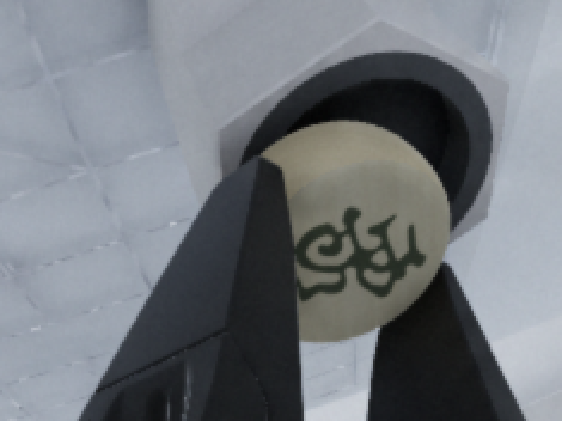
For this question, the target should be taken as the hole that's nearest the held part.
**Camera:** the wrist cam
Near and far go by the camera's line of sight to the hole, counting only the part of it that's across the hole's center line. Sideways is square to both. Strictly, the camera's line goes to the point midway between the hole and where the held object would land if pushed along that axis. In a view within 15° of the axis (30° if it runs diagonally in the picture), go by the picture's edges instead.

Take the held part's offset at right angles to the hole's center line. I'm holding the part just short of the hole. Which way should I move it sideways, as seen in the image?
Right.
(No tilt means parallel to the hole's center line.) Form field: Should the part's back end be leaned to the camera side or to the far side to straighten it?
The back end should be leaned 2.3° to the far side.
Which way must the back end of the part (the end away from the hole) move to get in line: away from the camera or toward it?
Away from the camera
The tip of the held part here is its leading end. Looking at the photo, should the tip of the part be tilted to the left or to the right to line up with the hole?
To the right.
